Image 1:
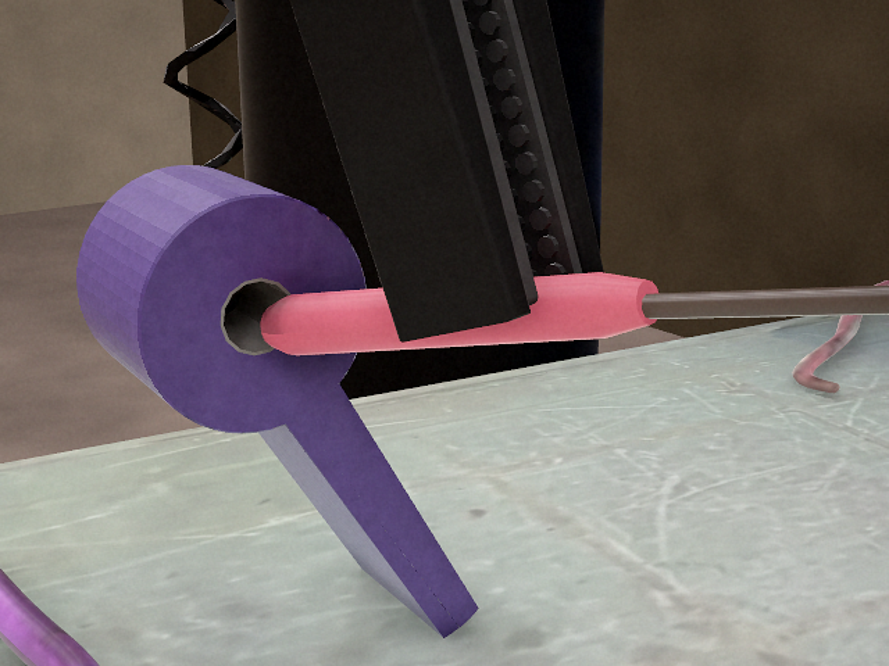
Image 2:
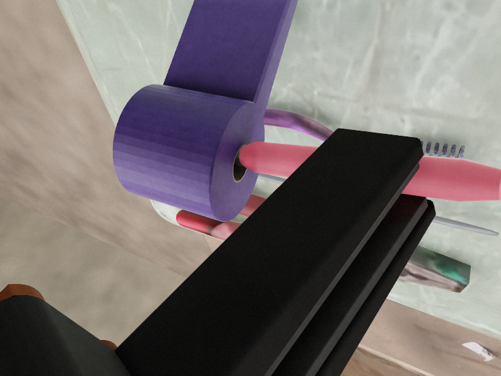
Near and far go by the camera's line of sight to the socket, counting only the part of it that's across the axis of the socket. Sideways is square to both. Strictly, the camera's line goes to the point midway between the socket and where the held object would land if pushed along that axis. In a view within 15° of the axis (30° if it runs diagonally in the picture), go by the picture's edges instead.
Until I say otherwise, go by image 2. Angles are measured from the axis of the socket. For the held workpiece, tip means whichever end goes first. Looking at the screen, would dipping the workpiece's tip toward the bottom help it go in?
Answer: No
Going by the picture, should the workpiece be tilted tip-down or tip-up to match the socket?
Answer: tip-up
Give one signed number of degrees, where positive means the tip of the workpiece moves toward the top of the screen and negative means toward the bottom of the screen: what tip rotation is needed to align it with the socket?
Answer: 4
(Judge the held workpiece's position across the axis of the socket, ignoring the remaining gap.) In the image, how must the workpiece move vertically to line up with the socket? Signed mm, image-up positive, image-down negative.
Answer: -2.8 mm
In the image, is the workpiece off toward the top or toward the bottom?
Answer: Top
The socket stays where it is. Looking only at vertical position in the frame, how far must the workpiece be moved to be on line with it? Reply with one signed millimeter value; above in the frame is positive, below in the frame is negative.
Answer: -2.8 mm
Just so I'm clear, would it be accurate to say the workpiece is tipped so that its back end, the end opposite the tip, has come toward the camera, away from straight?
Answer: Yes
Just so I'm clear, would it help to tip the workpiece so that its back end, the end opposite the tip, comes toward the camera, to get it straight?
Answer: No
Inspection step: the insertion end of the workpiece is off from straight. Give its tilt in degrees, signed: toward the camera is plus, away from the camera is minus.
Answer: -23°
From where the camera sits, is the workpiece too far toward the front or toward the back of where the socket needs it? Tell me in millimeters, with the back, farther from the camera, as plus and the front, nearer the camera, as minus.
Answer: -0.7 mm
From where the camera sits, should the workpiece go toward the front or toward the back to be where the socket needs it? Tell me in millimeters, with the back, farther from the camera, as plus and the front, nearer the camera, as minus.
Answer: +0.7 mm
